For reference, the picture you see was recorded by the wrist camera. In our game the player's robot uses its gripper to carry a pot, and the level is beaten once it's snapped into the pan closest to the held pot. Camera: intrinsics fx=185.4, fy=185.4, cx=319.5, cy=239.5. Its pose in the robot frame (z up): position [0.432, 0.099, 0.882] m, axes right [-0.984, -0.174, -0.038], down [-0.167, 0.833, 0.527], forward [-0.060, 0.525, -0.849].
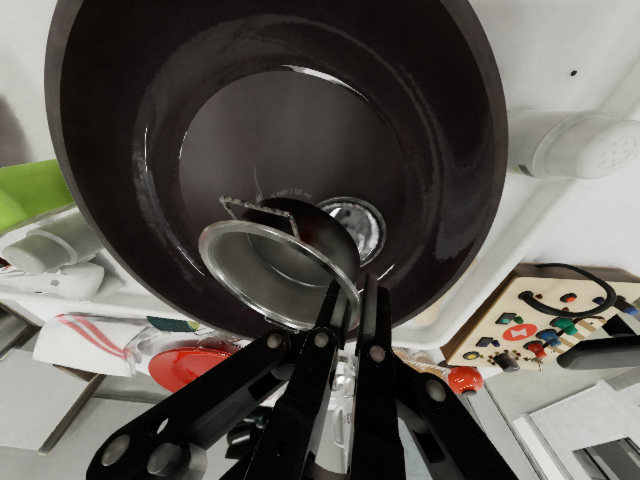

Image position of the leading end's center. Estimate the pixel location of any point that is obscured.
(300, 249)

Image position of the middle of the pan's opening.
(282, 239)

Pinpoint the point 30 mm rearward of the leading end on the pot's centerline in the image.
(281, 283)

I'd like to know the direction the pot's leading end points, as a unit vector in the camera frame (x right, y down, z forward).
[0.33, -0.66, 0.67]

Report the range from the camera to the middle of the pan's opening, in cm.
15.2 cm

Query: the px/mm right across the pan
1.3

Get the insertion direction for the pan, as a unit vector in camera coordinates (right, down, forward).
[0.04, -0.53, 0.85]

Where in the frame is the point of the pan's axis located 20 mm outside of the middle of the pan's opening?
(276, 254)

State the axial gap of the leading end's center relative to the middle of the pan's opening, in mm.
15 mm

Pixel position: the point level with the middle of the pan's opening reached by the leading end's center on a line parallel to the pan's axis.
(303, 238)

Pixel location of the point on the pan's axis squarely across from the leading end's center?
(277, 250)

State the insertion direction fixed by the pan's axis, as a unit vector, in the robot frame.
[0.00, 0.00, -1.00]

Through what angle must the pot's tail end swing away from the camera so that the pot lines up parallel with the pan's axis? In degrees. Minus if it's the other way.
-17.3

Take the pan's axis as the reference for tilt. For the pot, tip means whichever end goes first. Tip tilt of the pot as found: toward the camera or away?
As found, the tip is tilted 17.3° toward the camera.

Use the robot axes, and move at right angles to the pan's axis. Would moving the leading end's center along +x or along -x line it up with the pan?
+x

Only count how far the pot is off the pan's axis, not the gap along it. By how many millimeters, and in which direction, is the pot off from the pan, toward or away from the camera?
7 mm toward the camera

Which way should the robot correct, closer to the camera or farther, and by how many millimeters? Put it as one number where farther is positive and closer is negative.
+7 mm

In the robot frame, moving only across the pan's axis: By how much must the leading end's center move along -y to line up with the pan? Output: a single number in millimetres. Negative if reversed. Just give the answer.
-5

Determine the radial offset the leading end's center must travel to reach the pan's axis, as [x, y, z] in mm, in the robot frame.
[16.4, 4.9, 0.0]

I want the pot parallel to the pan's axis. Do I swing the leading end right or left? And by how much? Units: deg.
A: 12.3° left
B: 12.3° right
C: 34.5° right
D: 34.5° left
A

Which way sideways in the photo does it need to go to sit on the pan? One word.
left

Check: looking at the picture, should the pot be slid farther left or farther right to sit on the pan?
Farther left

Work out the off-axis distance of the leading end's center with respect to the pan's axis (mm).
17 mm
